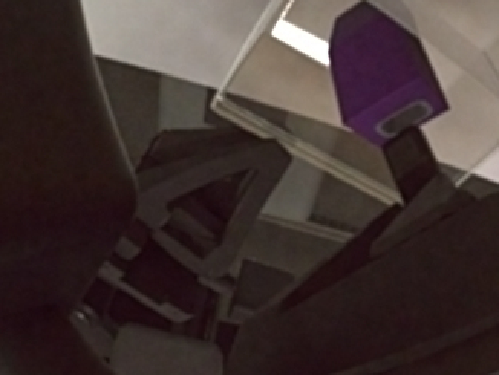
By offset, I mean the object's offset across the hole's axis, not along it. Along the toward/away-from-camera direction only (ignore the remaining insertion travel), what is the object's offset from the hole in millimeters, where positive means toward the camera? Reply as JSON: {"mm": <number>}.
{"mm": -2.5}
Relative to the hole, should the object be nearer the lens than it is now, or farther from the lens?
Nearer
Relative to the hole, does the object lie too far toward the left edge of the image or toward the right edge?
It lies too far toward the left edge.
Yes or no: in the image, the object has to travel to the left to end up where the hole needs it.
No
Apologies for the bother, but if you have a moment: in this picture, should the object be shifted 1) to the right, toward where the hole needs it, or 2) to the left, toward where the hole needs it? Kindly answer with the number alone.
1
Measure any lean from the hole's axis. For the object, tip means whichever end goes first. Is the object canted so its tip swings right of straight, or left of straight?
Left
